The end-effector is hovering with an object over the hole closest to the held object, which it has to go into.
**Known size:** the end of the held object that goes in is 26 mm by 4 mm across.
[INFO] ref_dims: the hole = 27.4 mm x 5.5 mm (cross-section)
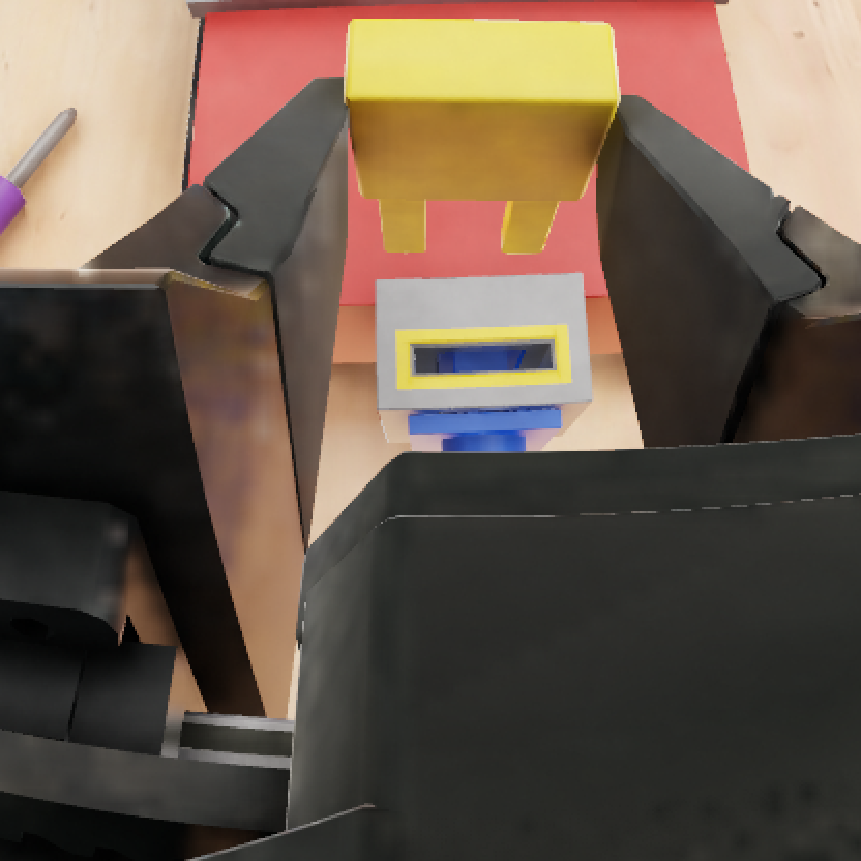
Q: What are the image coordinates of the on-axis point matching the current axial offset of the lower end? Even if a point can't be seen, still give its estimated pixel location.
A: [492, 314]
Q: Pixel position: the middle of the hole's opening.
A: [483, 357]
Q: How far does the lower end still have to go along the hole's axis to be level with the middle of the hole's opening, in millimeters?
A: Hard to tell when looking along the axis: about 14 to 33 mm. A look from the side would help.
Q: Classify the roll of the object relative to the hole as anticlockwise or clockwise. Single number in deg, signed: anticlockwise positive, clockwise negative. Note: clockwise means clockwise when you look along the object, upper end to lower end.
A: -2
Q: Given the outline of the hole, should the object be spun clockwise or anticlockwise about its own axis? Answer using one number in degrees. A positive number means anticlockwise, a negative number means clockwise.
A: 2
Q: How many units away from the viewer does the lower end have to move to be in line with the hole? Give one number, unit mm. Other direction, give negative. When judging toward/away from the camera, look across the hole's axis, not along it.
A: -10.6
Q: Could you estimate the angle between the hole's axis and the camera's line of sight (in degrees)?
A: 14°
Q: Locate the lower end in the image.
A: [462, 249]
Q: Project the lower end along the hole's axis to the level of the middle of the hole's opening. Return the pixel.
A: [458, 301]
